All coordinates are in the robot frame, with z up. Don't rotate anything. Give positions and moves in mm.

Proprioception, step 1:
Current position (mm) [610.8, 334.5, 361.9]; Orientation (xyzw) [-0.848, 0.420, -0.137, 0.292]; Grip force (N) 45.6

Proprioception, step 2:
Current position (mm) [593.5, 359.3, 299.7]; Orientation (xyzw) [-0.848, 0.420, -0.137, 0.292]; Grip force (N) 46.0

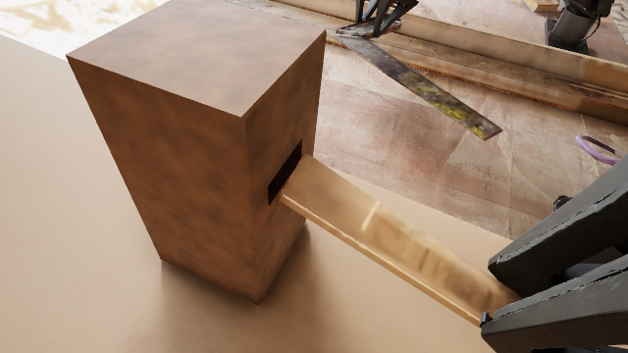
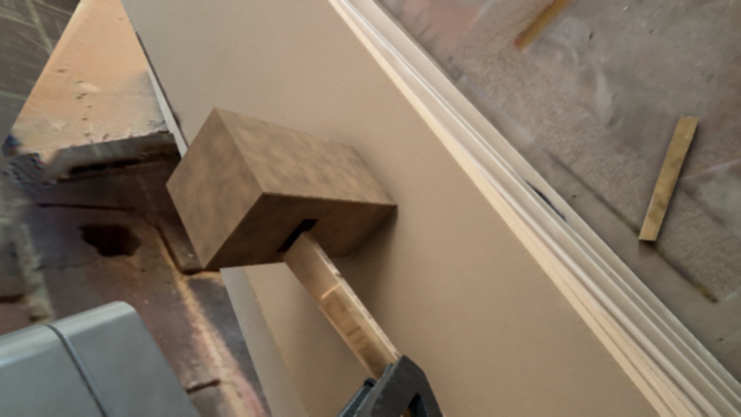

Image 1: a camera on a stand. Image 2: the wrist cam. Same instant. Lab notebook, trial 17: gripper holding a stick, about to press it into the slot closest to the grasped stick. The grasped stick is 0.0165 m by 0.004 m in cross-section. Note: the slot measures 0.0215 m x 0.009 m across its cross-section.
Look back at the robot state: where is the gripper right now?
[593.5, 359.3, 299.7]
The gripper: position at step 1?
[610.8, 334.5, 361.9]
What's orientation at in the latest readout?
[-0.848, 0.420, -0.137, 0.292]
